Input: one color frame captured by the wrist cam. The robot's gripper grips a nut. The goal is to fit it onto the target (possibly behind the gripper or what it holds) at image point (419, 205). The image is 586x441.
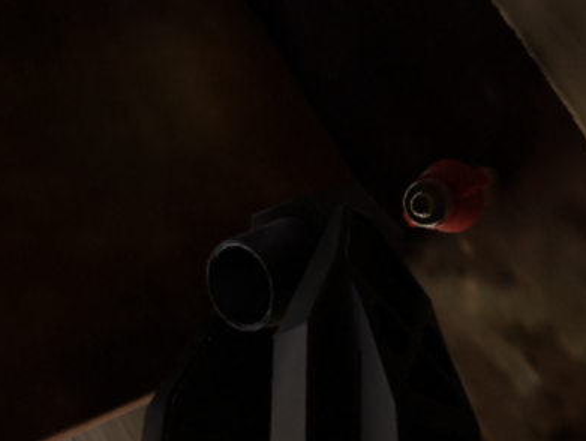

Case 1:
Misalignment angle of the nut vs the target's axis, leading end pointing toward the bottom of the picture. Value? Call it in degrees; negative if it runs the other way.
0
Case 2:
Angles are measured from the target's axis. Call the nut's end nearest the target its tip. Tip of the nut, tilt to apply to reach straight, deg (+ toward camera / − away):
-7°
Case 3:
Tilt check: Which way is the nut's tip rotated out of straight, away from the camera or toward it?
The tip is rotated 7° toward the camera.
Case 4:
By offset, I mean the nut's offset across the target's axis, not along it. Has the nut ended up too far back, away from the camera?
Yes
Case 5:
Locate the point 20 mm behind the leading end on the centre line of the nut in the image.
[280, 272]
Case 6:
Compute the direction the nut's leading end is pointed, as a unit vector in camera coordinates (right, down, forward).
[0.66, -0.11, 0.74]
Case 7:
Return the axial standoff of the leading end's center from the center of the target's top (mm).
33 mm
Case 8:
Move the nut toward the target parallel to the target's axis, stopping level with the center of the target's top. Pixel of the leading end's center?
[416, 223]
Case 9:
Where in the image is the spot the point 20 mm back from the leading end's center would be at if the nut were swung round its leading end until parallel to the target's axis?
[292, 267]
